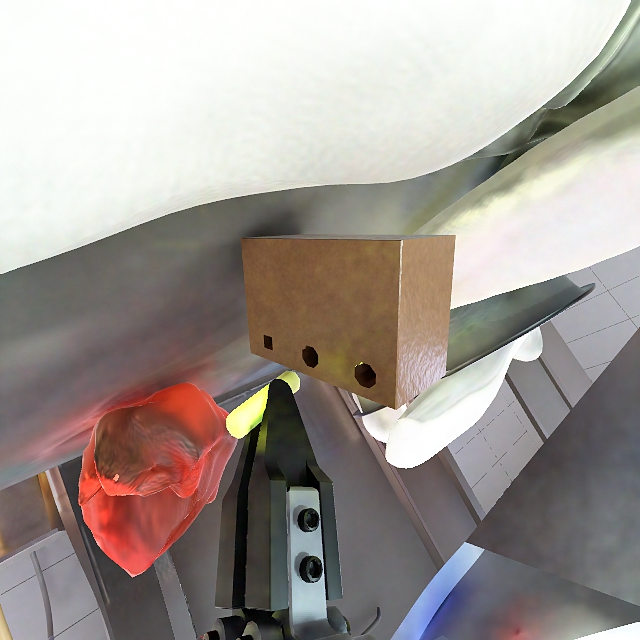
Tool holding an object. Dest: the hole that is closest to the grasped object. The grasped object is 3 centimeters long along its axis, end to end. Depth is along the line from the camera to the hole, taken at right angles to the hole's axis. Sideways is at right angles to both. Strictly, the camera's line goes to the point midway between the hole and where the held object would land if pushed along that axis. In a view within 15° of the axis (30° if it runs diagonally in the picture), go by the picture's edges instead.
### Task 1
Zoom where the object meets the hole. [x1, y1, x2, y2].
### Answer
[180, 310, 340, 470]
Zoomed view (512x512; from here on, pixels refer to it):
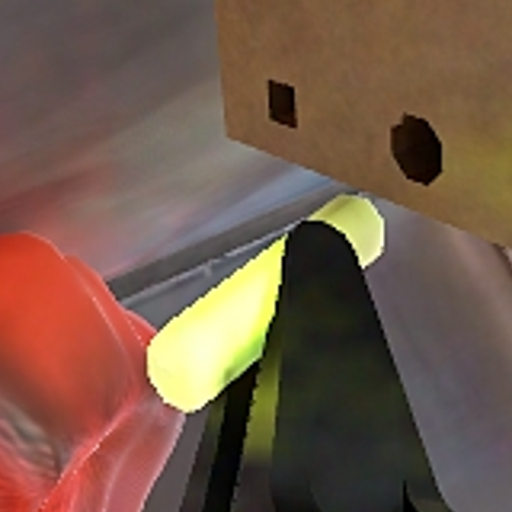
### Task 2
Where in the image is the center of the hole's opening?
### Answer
(416, 149)
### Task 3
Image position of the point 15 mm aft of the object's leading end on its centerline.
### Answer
(274, 290)
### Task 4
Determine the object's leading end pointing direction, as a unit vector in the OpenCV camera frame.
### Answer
[0.56, -0.36, 0.75]
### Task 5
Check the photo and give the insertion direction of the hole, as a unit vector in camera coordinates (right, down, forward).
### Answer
[0.69, -0.21, 0.69]
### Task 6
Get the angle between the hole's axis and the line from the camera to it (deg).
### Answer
50
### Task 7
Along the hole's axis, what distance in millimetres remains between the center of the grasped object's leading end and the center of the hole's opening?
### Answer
11.4 mm
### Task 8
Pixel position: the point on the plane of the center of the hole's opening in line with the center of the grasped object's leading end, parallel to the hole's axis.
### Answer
(431, 190)
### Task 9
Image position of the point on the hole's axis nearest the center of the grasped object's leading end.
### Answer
(345, 177)
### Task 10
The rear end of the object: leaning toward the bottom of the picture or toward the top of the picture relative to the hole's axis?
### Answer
down
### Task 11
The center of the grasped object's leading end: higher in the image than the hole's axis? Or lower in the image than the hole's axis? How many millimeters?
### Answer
5.3 mm lower
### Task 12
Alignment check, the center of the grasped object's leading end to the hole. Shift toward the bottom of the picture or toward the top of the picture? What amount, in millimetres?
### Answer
5.3 mm up
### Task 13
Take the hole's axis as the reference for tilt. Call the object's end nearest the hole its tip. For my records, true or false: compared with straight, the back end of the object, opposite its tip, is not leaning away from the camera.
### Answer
True
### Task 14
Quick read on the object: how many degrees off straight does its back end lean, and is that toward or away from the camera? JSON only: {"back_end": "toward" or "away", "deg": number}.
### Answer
{"back_end": "toward", "deg": 5}
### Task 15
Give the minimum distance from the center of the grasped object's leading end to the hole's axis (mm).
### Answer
5.3
